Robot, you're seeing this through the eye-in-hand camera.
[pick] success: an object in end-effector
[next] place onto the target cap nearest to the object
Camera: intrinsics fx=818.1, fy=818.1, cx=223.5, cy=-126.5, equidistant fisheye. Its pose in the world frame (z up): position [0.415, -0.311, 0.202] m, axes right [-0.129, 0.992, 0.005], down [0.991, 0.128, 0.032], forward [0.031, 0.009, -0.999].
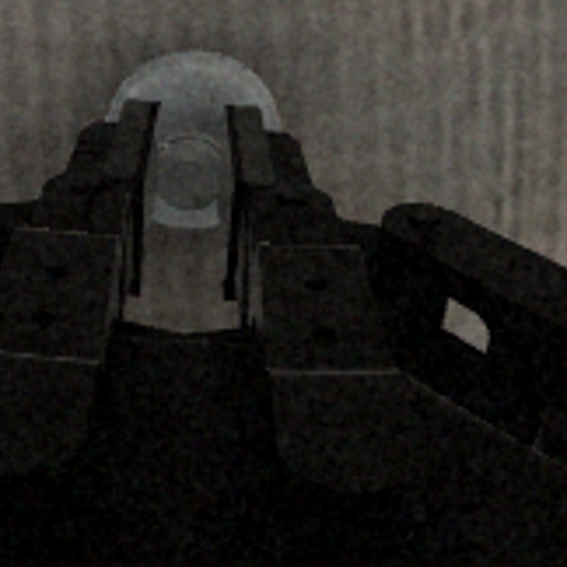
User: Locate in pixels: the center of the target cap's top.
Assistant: [191, 152]
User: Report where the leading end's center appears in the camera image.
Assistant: [190, 159]
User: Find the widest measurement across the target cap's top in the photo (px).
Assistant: 178 px
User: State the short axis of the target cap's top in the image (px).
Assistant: 162 px
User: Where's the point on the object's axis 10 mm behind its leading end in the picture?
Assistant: [188, 185]
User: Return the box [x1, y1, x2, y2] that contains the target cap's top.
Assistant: [103, 68, 281, 230]
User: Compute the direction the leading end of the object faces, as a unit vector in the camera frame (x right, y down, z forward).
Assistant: [0.00, -0.19, 0.98]
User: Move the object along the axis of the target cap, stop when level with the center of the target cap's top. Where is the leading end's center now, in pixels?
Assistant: [191, 151]
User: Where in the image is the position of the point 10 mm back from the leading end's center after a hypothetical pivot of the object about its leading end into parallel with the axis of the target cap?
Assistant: [188, 178]
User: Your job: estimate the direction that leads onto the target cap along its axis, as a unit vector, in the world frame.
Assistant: [0.00, 0.00, -1.00]
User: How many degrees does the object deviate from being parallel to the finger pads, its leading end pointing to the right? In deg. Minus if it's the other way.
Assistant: 1
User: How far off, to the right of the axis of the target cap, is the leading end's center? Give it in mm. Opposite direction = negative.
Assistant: 0
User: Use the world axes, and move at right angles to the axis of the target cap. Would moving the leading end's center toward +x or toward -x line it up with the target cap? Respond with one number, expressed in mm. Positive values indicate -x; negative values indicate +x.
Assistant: 0
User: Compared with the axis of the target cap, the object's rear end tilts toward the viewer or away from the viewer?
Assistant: Away
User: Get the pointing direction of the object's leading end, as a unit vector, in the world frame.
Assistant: [-0.16, -0.02, -0.99]
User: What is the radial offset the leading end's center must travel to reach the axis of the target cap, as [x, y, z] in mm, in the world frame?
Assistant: [0.1, 0.1, 0.0]
